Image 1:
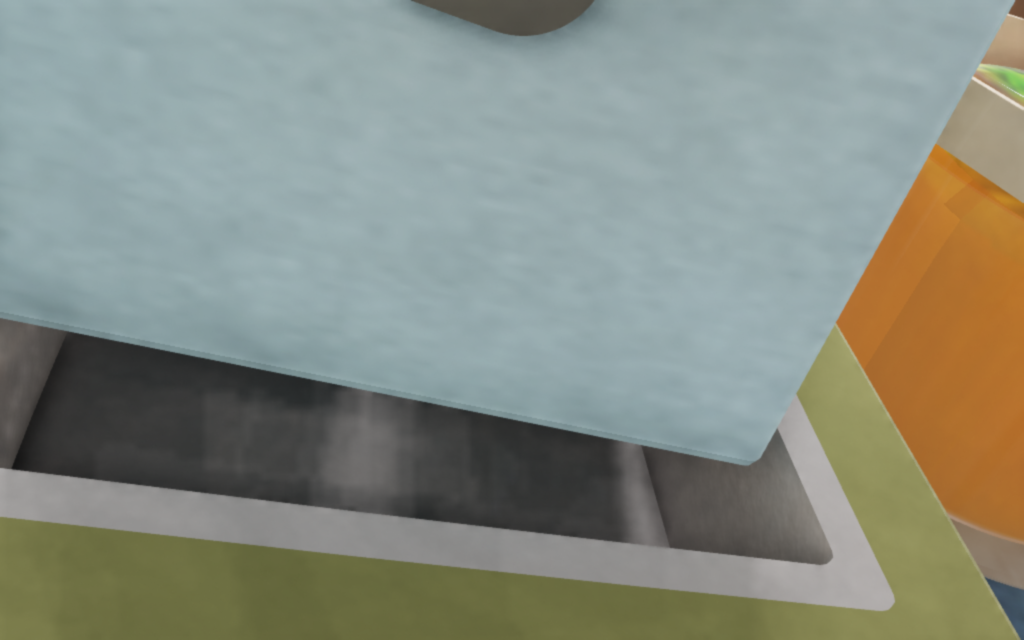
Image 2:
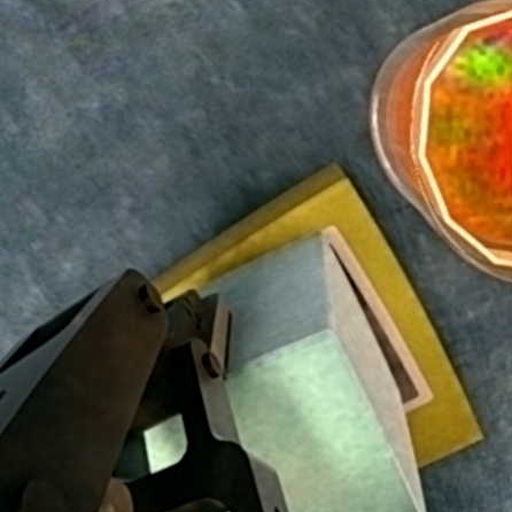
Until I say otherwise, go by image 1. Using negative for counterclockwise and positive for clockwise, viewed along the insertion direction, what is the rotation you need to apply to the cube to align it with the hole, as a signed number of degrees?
-5°
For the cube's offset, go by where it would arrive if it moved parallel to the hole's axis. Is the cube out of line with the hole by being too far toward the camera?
No
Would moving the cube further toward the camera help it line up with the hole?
Yes
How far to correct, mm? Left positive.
-3 mm
